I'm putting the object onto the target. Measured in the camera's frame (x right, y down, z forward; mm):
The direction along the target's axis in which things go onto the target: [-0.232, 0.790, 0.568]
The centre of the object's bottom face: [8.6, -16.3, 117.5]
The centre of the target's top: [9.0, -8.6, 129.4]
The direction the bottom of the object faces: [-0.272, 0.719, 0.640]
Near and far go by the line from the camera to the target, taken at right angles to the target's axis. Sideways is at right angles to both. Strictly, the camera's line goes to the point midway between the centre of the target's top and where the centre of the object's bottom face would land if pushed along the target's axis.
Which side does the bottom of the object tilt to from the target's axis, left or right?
left
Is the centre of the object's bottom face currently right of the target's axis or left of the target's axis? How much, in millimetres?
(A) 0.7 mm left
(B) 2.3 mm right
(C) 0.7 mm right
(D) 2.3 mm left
D
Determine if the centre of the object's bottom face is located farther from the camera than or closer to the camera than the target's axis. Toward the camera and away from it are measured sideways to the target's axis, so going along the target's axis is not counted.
closer
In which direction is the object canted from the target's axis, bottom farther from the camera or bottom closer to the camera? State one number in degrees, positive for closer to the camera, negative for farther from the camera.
-5.1
